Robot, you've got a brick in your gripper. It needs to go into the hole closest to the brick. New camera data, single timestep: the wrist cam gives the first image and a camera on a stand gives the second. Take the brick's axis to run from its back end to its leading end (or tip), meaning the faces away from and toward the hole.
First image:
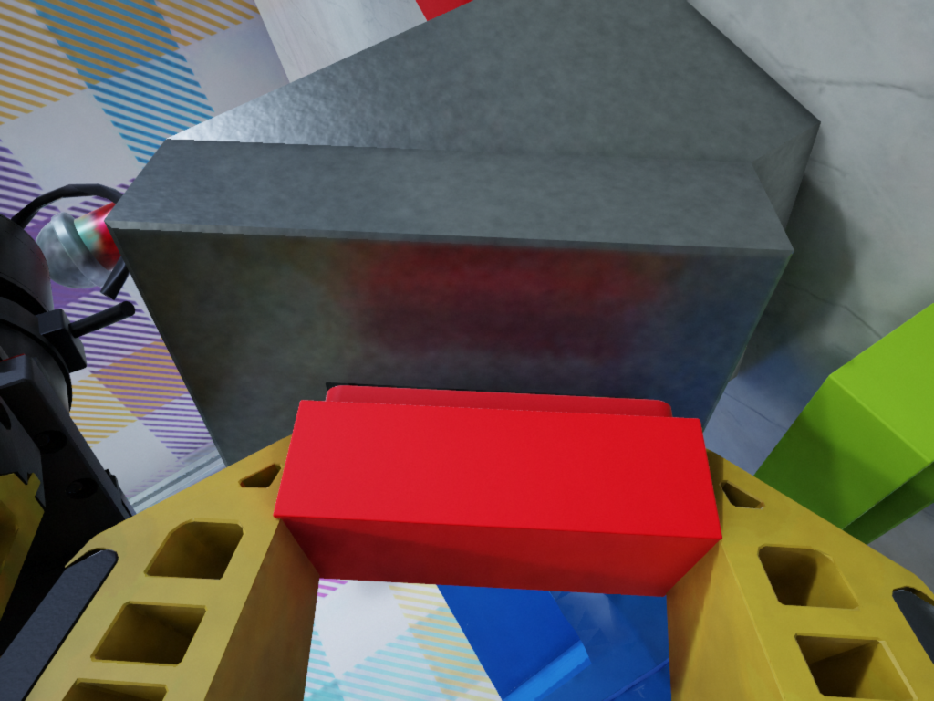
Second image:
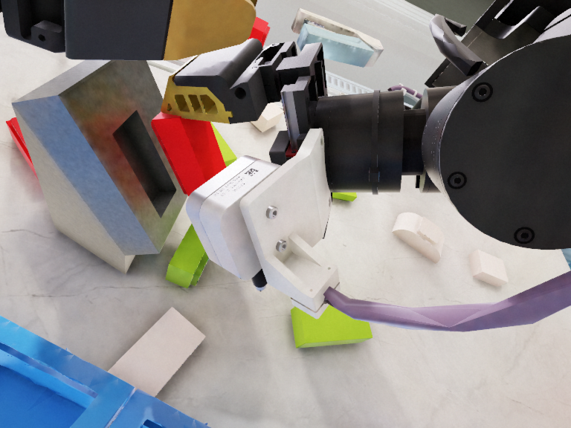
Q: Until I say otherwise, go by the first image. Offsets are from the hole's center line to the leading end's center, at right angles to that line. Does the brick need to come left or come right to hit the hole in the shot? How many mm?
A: Left, 2.8 mm

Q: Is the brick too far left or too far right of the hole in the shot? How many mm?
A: Right, 2.8 mm

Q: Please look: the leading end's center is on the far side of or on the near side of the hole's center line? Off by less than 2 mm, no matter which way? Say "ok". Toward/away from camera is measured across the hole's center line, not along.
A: near side

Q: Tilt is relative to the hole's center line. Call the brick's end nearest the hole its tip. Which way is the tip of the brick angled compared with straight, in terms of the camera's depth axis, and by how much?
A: Toward the camera, 7°

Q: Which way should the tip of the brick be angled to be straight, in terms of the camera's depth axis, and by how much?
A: Away from the camera, 7°

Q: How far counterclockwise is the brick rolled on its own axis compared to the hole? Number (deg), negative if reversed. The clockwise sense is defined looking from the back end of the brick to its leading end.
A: 0
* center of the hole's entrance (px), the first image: [481, 436]
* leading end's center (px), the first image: [495, 429]
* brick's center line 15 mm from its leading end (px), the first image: [493, 507]
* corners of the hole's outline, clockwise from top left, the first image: [324, 382], [644, 398], [614, 482], [345, 468]
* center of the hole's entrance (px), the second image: [149, 166]
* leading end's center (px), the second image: [177, 151]
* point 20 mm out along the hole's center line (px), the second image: [176, 163]
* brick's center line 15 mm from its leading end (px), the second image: [196, 151]
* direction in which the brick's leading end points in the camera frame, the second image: [-0.96, -0.01, 0.28]
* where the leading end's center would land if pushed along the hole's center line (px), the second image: [161, 153]
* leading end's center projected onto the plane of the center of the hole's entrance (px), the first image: [496, 379]

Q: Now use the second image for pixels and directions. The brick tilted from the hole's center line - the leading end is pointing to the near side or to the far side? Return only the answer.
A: far side

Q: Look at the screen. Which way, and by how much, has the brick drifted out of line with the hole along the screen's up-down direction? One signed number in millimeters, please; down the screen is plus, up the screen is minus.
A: -7.3 mm

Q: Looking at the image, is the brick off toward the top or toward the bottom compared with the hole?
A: It's off toward the top of the image.
